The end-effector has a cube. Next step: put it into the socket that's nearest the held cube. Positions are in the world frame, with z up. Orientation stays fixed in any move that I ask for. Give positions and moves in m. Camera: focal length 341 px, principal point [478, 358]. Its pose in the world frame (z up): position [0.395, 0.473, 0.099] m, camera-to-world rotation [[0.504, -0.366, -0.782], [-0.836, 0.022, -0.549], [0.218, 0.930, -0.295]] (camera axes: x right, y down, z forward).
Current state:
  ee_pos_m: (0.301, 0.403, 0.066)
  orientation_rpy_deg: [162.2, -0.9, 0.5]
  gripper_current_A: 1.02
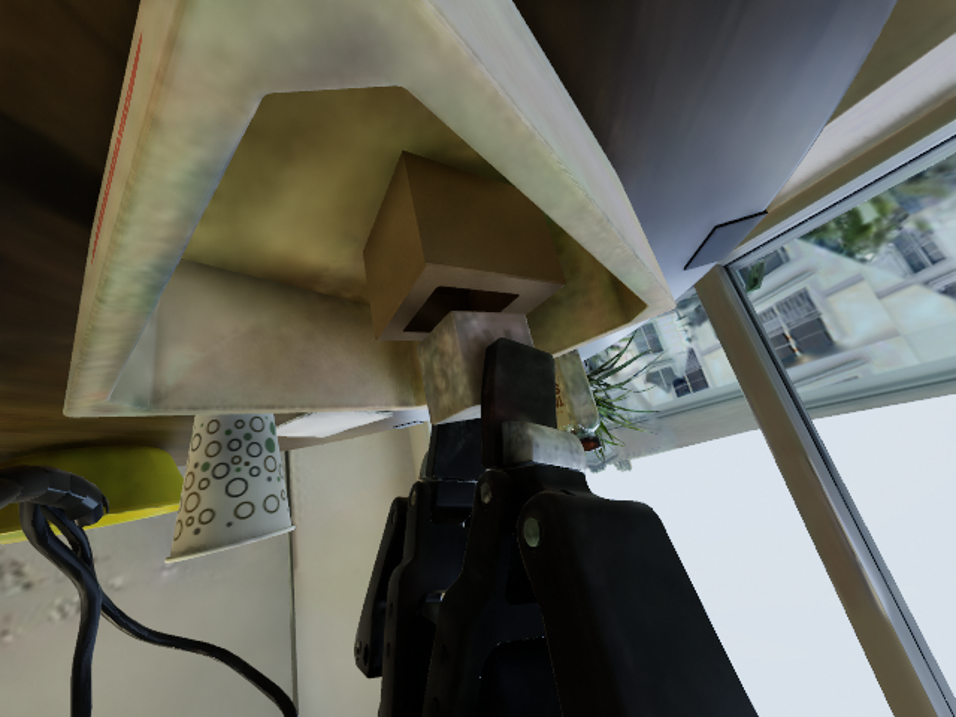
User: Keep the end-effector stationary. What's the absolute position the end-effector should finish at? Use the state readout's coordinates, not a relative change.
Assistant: (0.301, 0.403, 0.066)

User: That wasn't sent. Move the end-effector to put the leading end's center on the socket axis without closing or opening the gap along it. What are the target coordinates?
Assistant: (0.303, 0.407, 0.066)
